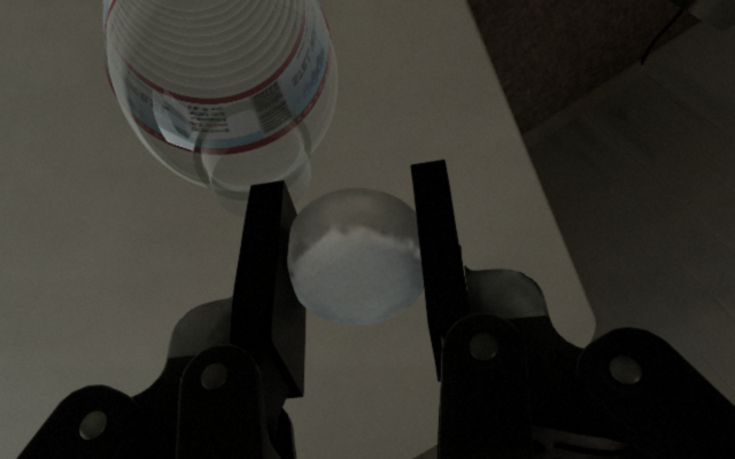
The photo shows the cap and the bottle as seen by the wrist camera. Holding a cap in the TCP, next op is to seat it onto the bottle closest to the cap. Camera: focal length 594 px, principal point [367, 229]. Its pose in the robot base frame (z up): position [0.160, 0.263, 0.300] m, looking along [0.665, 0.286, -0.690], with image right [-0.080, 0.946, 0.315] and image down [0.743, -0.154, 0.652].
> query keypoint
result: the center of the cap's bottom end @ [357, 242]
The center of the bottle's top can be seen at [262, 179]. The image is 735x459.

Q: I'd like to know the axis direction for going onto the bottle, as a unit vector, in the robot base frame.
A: [0.00, 0.00, -1.00]
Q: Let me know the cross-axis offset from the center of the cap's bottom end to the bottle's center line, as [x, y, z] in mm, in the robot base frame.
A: [-3.1, -15.7, 0.0]
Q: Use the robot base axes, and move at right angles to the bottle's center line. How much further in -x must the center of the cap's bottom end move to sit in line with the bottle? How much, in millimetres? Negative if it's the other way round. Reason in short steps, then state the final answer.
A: Move right ≈ -14.1 mm, along [-0.29, 0.96, 0.00]
Move away from the camera ≈ -7.6 mm, along [0.96, 0.29, 0.00]
x: -14.1 × -0.29 + -7.6 × 0.96 = -3.2 mm
Answer: 3.2
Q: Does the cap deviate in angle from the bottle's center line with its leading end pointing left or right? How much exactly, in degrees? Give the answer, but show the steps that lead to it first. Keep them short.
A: Leading end at [357, 242]
10 mm back along its center line: [357, 275]
If it were straight, that would be at [372, 276]
The difference has a component of 14.0 px left
At about 5.09 px/mm, that's 14.0 / 5.09 = 2.8 mm
Its tail end leans asin(2.8 / 10) = 16° that way, so its leading end points right
Answer: right, 16 deg
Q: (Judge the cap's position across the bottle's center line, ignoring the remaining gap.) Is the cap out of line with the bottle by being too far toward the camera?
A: No
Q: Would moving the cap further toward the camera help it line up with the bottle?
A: Yes
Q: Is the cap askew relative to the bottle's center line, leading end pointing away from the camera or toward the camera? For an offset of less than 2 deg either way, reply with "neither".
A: away
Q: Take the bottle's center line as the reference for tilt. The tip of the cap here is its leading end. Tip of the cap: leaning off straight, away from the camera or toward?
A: Away
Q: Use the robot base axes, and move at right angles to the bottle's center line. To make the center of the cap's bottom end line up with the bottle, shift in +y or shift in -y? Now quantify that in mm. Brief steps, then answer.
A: Move right ≈ -14.1 mm, along [-0.29, 0.96, 0.00]
Move away from the camera ≈ -7.6 mm, along [0.96, 0.29, 0.00]
y: -14.1 × 0.96 + -7.6 × 0.29 = -15.7 mm
Answer: -y, 15.7 mm
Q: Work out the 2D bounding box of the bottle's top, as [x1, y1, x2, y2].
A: [210, 137, 311, 218]
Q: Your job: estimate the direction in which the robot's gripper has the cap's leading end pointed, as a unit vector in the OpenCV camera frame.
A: [-0.02, -0.62, 0.78]
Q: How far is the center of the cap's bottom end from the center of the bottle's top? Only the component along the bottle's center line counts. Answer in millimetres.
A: 21.2 mm
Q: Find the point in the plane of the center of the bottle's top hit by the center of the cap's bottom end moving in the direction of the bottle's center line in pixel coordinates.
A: [329, 181]
